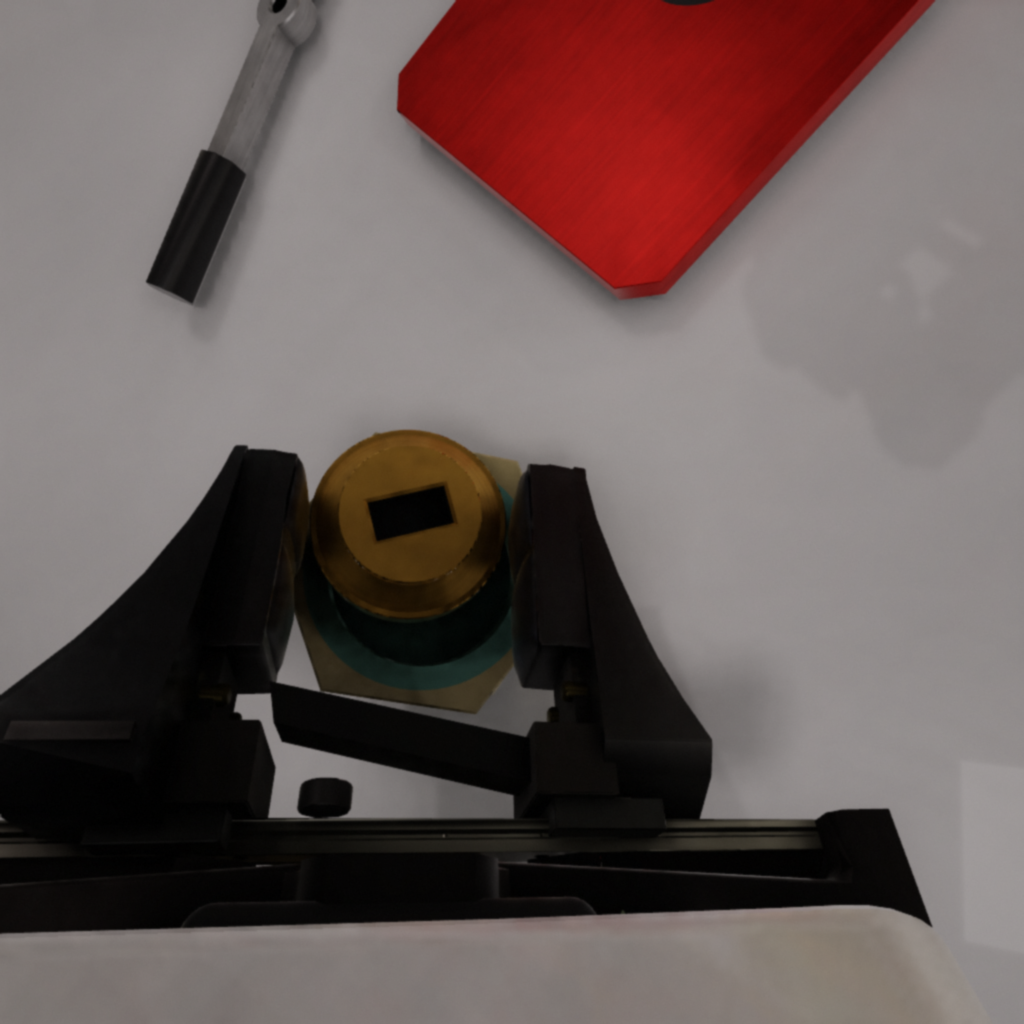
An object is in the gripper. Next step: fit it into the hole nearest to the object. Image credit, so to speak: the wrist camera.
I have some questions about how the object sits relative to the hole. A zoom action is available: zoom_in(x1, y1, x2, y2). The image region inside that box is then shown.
zoom_in(260, 320, 670, 730)
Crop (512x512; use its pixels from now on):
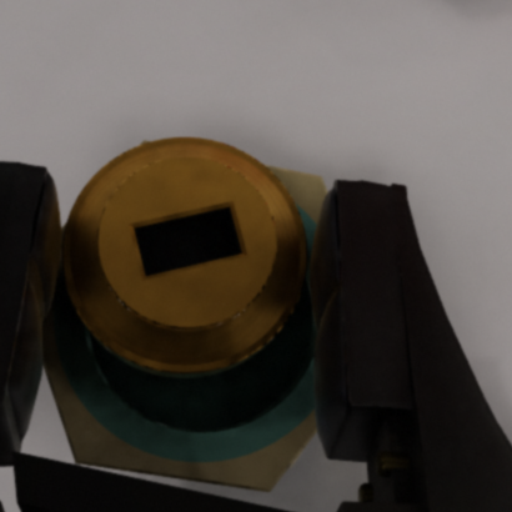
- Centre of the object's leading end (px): (186, 262)
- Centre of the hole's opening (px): (205, 311)
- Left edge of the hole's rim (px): (83, 309)
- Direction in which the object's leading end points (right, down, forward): [-0.16, 0.25, 0.96]

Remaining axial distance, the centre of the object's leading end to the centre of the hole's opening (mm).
Unclear from nearly end-on: about 0 to 6 mm. A look from the side would help.
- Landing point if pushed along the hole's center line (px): (186, 264)
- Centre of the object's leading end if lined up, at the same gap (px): (206, 310)
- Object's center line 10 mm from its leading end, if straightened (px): (188, 253)

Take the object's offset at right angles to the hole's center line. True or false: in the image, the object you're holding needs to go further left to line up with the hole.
False

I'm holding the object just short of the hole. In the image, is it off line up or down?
up

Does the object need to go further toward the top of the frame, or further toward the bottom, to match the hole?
Further toward the bottom

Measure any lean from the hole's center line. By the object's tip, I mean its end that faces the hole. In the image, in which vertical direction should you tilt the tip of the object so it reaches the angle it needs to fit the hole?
Up
